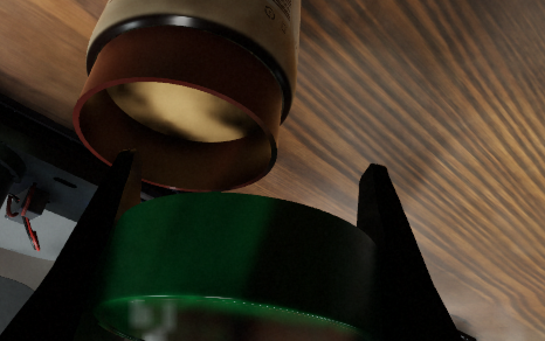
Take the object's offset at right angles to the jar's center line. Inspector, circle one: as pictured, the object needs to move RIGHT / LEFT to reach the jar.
Left
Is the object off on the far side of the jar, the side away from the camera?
Yes
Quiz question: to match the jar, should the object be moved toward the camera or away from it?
Toward it
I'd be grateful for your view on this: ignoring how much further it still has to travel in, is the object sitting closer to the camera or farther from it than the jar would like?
farther
